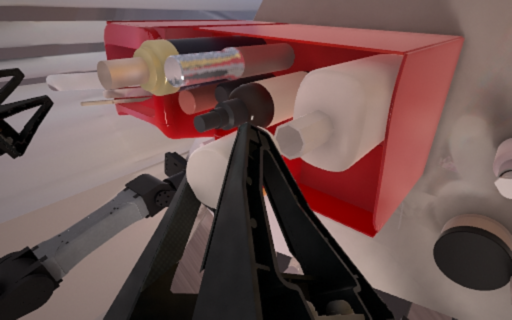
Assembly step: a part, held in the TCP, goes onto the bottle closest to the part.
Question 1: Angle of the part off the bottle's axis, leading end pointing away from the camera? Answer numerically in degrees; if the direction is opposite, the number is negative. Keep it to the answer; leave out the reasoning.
13

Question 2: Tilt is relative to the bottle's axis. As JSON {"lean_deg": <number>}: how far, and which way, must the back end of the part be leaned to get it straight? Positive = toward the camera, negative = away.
{"lean_deg": -13}
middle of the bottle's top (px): (288, 141)
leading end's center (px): (255, 152)
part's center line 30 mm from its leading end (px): (220, 174)
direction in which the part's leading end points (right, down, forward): [0.45, -0.30, 0.84]
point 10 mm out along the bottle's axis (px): (277, 146)
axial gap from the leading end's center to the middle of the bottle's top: 2.8 cm
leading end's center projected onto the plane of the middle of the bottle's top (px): (289, 136)
